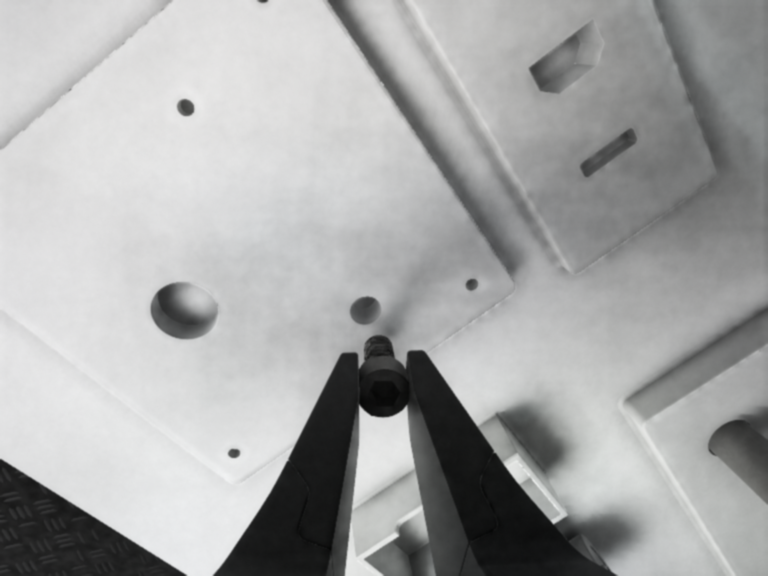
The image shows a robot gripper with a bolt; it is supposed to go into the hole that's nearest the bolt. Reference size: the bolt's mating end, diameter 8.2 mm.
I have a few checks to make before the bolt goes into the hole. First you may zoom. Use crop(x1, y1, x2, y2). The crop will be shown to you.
crop(250, 200, 460, 410)
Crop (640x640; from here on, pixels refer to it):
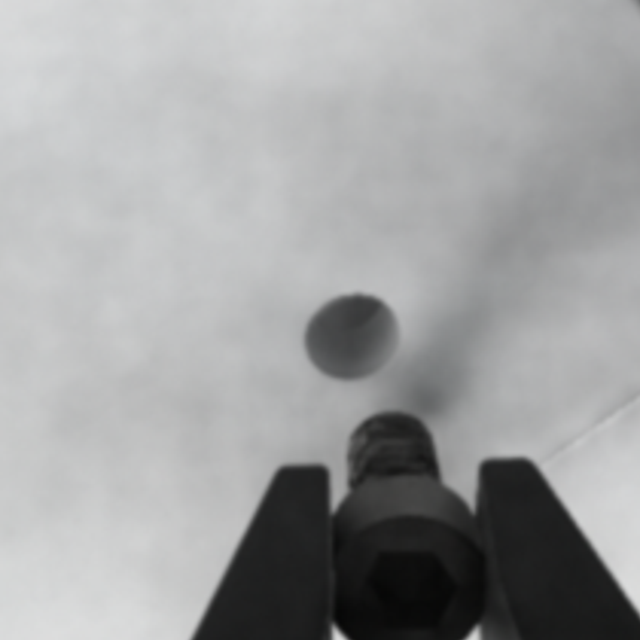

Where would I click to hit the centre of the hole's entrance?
(353, 337)

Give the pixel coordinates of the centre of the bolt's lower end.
(390, 450)

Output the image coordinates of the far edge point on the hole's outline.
(365, 377)

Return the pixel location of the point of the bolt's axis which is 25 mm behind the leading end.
(405, 571)

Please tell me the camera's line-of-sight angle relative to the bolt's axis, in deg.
22°

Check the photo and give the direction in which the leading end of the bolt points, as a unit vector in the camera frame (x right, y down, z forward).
[-0.06, -0.27, 0.96]

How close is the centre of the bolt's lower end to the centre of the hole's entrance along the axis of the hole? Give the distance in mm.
5.6 mm

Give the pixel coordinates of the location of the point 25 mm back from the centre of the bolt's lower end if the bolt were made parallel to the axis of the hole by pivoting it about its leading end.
(438, 613)

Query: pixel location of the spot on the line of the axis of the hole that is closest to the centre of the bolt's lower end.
(361, 366)

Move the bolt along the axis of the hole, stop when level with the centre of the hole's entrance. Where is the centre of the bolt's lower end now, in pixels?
(381, 420)

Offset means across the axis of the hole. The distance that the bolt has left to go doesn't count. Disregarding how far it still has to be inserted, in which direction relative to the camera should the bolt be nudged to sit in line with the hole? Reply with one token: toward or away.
toward

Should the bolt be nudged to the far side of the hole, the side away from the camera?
No

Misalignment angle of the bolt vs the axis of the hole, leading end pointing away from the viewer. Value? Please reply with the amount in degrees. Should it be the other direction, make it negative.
10

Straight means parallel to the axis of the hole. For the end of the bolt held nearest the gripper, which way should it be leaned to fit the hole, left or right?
right

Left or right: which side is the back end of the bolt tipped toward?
Left

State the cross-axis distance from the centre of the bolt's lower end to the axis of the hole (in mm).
9.5 mm
